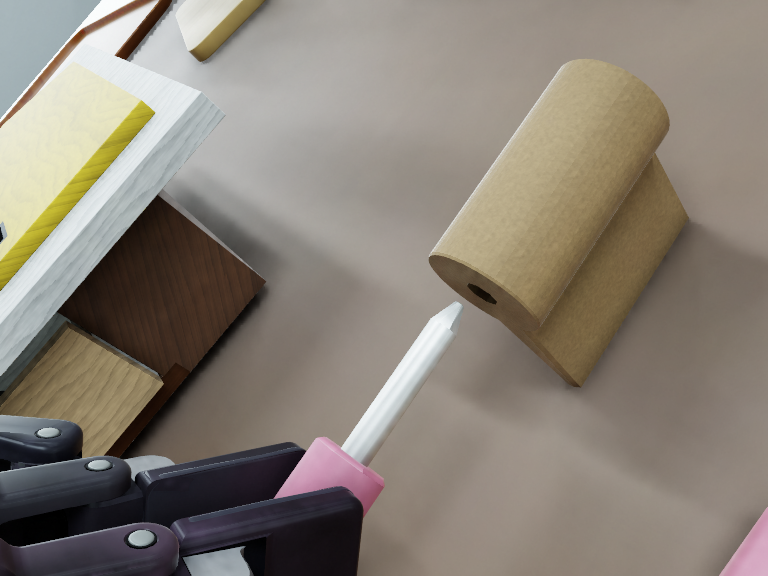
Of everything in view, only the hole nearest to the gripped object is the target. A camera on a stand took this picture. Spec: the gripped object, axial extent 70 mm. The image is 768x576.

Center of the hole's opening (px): (481, 293)
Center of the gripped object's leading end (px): (460, 303)
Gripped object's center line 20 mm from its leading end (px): (411, 375)
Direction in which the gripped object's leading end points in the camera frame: [0.57, -0.80, 0.17]

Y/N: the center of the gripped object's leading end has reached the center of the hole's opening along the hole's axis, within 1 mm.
No
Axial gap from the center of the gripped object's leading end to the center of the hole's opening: 4.9 mm
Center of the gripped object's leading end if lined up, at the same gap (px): (470, 310)
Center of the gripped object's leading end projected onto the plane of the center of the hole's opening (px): (471, 286)
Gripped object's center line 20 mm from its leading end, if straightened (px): (411, 375)

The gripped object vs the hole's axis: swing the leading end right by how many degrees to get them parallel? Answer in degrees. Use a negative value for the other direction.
0

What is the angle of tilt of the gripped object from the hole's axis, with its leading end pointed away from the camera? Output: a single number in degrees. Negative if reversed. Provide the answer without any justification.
1

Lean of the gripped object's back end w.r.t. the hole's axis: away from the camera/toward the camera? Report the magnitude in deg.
1° toward
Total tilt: 1°
